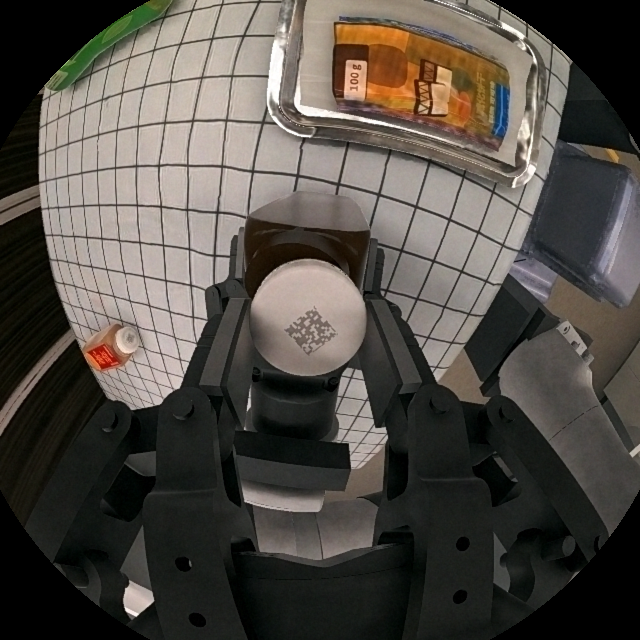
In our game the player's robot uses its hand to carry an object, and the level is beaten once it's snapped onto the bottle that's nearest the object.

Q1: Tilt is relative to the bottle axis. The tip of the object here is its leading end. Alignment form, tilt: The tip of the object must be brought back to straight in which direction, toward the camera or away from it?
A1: The tip must be brought back 16° toward the camera.
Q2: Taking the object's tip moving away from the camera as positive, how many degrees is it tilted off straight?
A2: 16°
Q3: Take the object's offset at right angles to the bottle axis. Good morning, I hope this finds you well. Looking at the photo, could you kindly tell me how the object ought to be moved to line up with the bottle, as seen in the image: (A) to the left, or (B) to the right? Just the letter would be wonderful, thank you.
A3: A
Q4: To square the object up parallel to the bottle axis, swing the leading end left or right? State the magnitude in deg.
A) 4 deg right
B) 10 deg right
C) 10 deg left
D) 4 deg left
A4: A
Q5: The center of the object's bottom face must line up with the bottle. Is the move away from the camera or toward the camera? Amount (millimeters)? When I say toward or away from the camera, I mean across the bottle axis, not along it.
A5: Away, 1.5 mm
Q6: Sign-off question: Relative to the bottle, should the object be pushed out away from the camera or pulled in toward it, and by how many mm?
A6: Out away from the camera, 1.5 mm
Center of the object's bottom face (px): (307, 312)
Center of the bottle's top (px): (294, 302)
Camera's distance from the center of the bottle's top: 9.6 cm
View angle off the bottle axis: 32 deg
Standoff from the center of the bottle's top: 7.1 mm
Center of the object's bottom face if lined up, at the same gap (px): (291, 312)
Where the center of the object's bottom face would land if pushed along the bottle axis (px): (309, 302)
